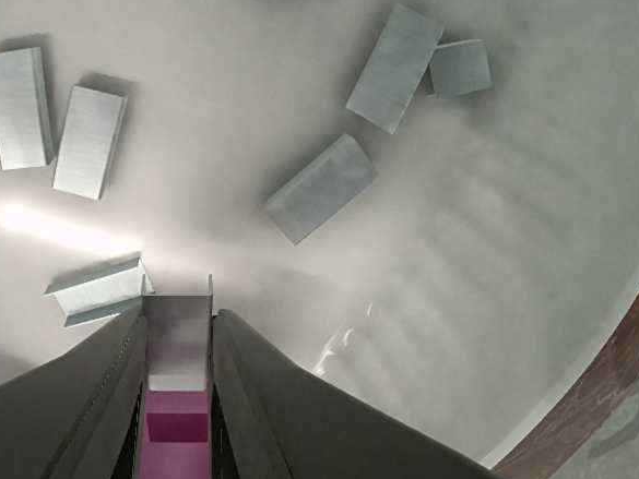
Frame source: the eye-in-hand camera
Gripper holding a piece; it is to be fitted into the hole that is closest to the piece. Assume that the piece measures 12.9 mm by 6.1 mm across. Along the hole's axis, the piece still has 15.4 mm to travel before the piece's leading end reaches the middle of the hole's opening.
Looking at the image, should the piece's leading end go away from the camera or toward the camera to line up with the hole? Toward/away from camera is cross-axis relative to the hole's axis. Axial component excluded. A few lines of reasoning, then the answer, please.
Leading end at (177,380), hole at (178,427)
Gap along the axis ≈ 15.4 mm
Pushed straight in, it lands at (178,420)
Its miss has a component of 6.7 px away from the camera
Scale that way ≈ 3.06 px/mm
Offset = 6.7 / 3.06 = 2.2 mm
Answer: toward

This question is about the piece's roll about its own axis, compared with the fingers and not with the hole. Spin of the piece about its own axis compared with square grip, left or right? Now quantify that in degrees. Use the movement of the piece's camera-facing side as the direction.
1 degree right

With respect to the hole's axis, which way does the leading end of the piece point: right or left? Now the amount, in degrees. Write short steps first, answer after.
Leading end at (177,380)
20 mm back along its center line: (177,319)
If it were straight, that would be at (177,311)
The difference has a component of 0.3 px right
At about 5.06 px/mm, that's 0.3 / 5.06 = 0.1 mm
Its rear end leans asin(0.1 / 20) = 0° that way
Answer: 0 degrees

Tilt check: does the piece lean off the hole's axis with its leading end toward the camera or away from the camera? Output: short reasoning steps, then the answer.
If it were straight, the piece would be seen about 44° from end-on
It's seen about 37° from end-on
Its rear end leans 44 - 37 = 7° toward the camera, so its leading end points away from the camera
Answer: away

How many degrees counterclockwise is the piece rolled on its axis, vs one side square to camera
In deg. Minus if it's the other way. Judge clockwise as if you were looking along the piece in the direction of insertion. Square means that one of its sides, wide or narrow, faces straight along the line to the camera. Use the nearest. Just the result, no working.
-1
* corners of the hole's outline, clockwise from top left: (146,412), (210,413), (211,442), (144,442)
